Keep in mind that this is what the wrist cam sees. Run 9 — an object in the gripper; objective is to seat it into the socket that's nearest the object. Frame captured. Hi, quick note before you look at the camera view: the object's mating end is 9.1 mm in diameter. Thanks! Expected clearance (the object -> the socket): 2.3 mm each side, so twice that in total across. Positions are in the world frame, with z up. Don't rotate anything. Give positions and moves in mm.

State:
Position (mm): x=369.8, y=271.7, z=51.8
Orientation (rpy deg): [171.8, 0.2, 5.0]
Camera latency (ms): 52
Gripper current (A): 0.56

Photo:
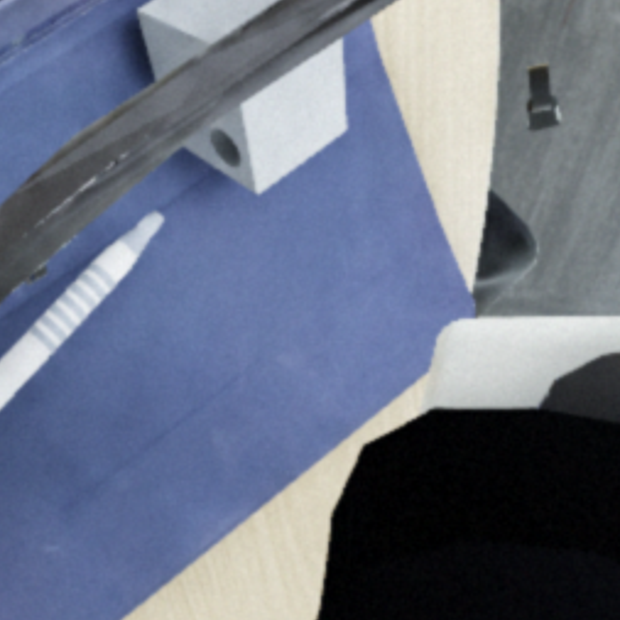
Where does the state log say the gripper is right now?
x=369.8, y=271.7, z=51.8

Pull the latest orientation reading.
[171.8, 0.2, 5.0]

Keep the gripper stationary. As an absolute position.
x=369.8, y=271.7, z=51.8
